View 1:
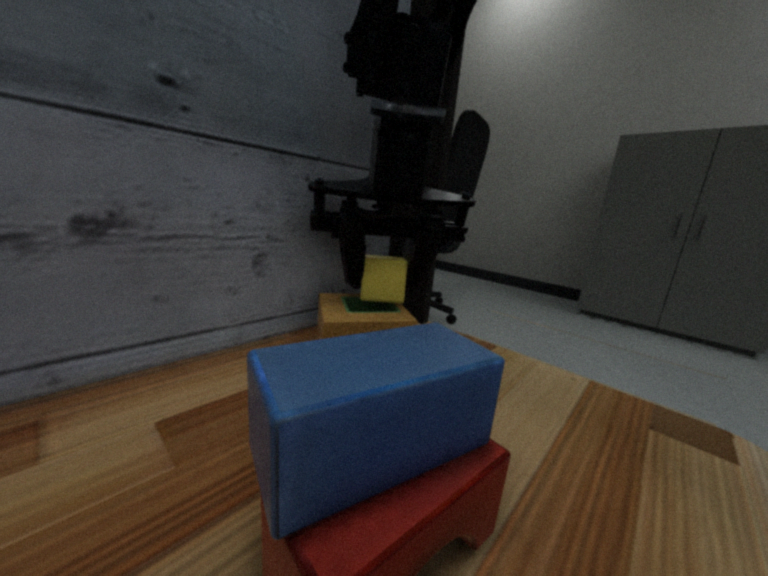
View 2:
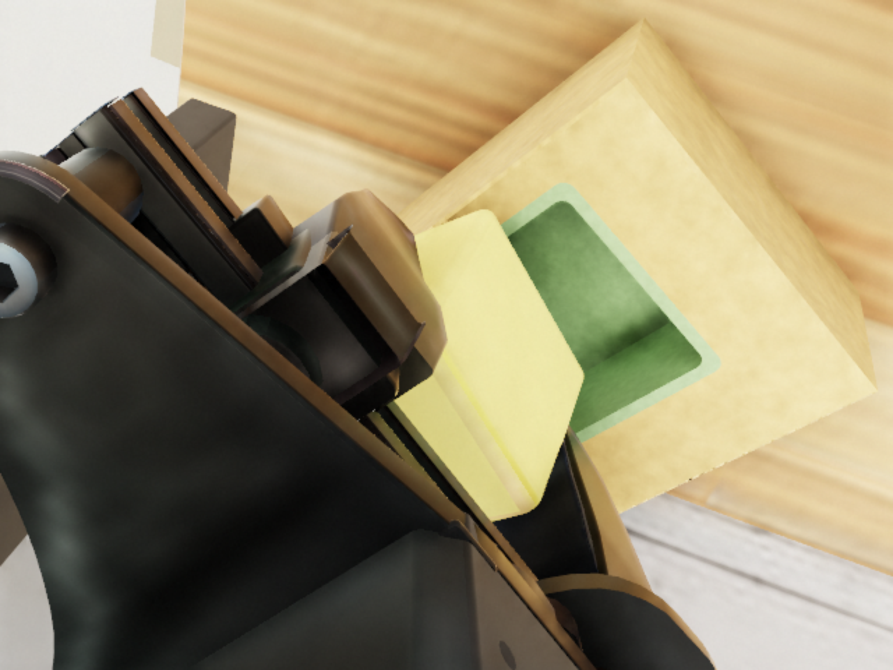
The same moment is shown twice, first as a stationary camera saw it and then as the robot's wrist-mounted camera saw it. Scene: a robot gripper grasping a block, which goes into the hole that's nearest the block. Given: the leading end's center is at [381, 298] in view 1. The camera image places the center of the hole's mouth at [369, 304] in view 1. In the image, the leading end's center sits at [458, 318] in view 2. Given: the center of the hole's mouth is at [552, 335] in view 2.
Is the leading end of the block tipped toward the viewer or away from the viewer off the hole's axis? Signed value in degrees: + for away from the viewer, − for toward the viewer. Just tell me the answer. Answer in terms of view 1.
-5

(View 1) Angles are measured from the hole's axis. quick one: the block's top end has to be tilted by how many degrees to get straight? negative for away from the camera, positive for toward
+5°

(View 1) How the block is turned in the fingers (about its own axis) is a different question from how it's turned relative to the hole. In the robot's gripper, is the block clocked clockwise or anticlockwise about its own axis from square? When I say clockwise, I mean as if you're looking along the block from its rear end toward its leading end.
clockwise

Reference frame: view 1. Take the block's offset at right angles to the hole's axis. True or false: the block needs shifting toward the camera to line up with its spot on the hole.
True

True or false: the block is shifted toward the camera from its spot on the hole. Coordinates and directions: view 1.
False

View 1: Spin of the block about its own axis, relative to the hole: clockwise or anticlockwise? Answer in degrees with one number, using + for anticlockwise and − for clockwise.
-13
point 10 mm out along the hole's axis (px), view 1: [370, 290]
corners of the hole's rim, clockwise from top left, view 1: [343, 297], [386, 297], [398, 311], [349, 311]
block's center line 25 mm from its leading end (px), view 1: [384, 264]
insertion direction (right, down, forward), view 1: [-0.08, 0.96, 0.25]
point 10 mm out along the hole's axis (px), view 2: [540, 373]
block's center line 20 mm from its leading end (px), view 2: [413, 401]
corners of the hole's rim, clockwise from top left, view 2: [405, 309], [564, 196], [706, 362], [541, 451]
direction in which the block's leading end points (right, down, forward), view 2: [0.31, -0.56, 0.77]
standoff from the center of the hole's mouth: 1.5 mm
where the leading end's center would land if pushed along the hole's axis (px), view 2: [461, 313]
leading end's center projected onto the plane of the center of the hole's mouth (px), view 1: [381, 300]
